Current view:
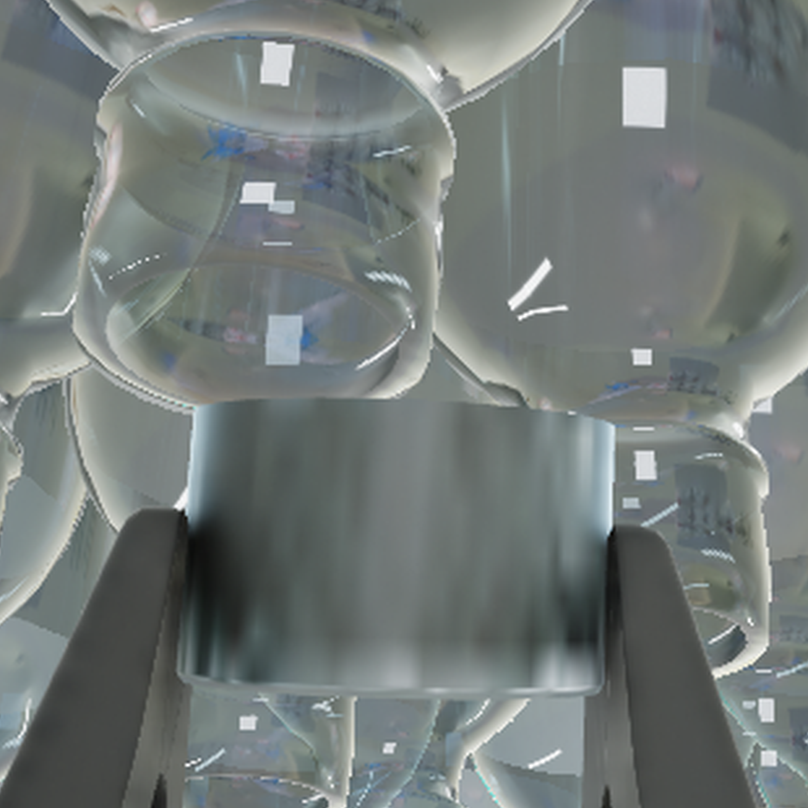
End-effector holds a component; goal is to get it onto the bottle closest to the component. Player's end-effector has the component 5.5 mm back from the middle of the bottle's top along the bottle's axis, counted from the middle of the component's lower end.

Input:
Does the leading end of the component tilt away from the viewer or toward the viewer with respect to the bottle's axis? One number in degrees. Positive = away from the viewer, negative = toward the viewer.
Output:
-22
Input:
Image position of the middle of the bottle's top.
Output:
(253, 344)
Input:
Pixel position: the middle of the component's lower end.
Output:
(405, 421)
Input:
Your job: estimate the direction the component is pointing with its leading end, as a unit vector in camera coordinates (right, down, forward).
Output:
[0.03, -0.97, 0.24]
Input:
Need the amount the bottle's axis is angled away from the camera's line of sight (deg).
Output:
60
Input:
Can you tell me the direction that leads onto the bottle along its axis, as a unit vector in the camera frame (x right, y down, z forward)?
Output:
[0.00, -0.81, 0.59]
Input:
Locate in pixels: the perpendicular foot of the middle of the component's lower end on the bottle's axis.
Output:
(244, 415)
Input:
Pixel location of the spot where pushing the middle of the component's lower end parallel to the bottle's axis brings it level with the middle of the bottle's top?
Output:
(410, 350)
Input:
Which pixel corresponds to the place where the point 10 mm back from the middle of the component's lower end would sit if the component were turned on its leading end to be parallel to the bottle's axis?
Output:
(397, 561)
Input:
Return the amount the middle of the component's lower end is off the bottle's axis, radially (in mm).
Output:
10.8
